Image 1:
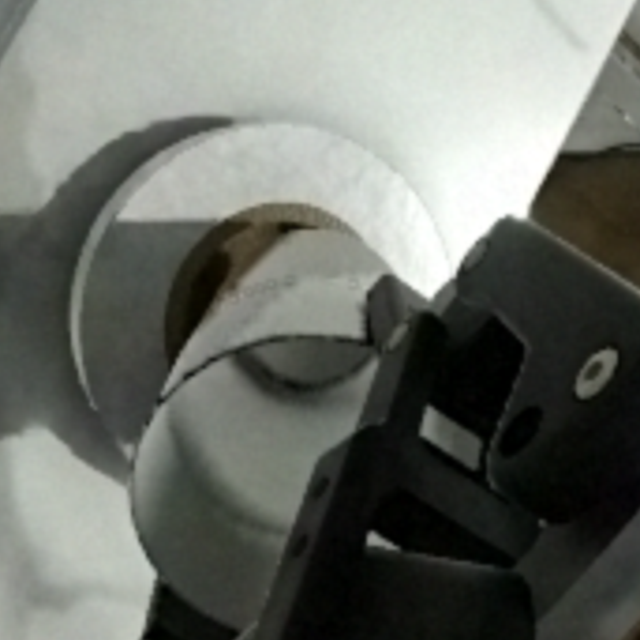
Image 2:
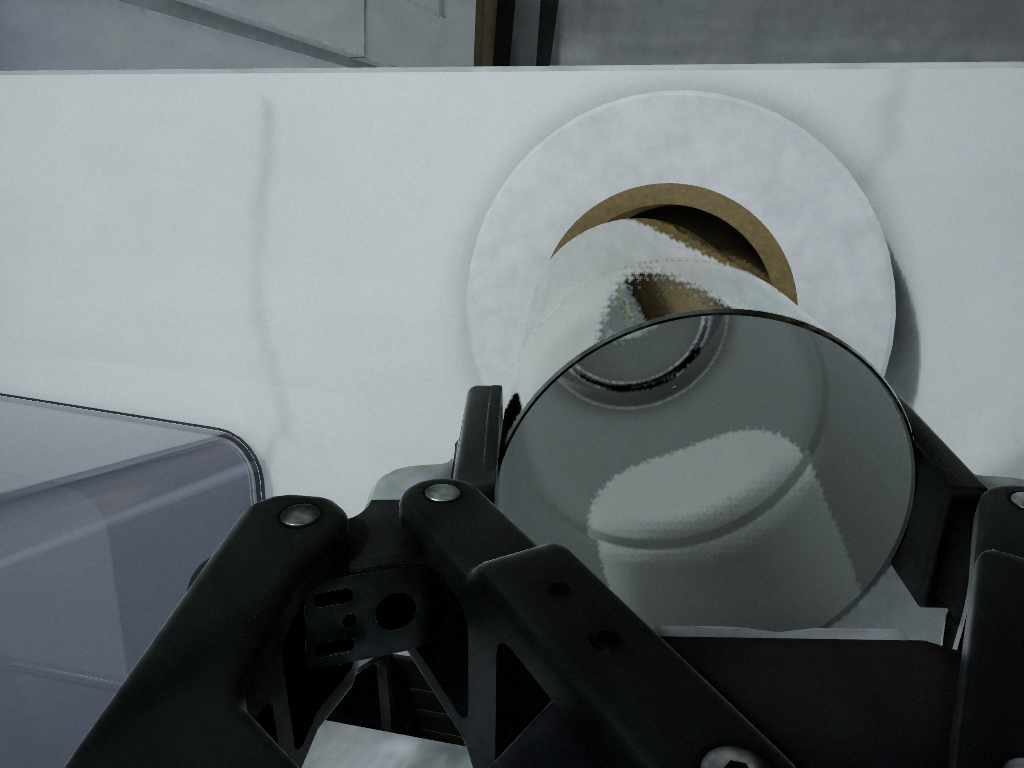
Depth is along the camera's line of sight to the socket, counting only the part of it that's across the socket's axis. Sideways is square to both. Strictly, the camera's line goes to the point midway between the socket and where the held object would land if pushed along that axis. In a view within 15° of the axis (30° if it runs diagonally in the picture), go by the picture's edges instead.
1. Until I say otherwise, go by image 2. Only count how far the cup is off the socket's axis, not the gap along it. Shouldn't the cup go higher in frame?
No
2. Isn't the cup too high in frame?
Yes
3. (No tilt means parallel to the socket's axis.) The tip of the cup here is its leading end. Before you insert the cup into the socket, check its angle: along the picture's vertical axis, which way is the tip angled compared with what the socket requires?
Up
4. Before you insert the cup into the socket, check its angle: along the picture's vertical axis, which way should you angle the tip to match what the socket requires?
Down
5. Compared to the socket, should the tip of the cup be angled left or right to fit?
Right.
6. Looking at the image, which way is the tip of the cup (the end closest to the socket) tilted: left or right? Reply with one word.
left
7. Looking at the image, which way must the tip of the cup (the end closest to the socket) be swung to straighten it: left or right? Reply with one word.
right
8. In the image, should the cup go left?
No
